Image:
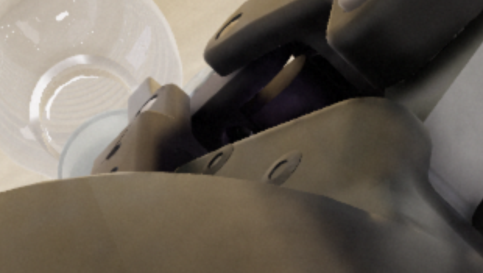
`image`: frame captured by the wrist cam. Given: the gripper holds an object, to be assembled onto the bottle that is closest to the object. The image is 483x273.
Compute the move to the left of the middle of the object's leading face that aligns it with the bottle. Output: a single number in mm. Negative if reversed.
3.5
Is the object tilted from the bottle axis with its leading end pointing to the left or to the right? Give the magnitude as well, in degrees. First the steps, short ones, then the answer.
Leading end at [122, 169]
10 mm back along its center line: [128, 187]
If it were straight, that would be at [128, 185]
The difference has a component of 0.0 px to the left
At about 4.75 px/mm, that's 0.0 / 4.75 = 0.0 mm
Its rear end leans asin(0.0 / 10) = 0° that way
Final answer: 0°
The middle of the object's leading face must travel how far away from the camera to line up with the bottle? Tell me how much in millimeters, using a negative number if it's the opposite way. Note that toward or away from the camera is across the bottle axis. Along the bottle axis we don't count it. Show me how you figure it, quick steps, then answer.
Leading end at [122, 169], bottle at [88, 116]
Gap along the axis ≈ 34.9 mm
Pushed straight on, it lands at [105, 123]
Its miss has a component of 12.0 px further from the camera
Scale that way ≈ 3.68 px/mm
Offset = 12.0 / 3.68 = 3.3 mm
Final answer: -3.3
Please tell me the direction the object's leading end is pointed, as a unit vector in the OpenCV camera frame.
[-0.09, -0.42, 0.90]
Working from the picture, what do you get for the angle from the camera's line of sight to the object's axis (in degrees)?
25°
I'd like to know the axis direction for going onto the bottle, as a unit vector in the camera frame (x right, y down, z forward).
[-0.07, -0.37, 0.93]
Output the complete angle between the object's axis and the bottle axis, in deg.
3°
